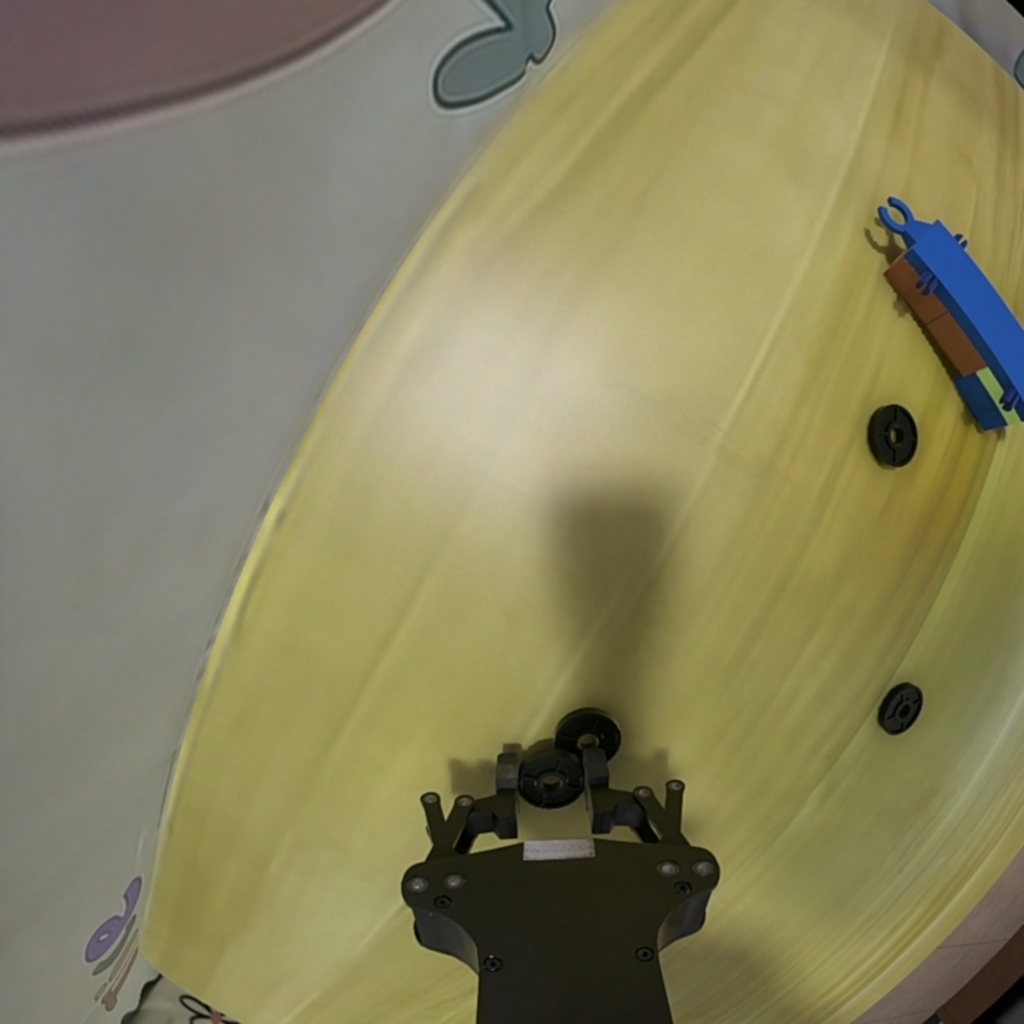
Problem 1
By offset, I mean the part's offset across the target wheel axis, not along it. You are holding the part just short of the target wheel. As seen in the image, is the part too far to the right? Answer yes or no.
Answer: No
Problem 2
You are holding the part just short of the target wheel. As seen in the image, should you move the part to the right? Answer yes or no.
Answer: Yes
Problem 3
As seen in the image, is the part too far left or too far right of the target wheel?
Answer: Too far left
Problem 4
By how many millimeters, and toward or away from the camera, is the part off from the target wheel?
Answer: 10 mm away from the camera.
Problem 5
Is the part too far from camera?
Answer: Yes
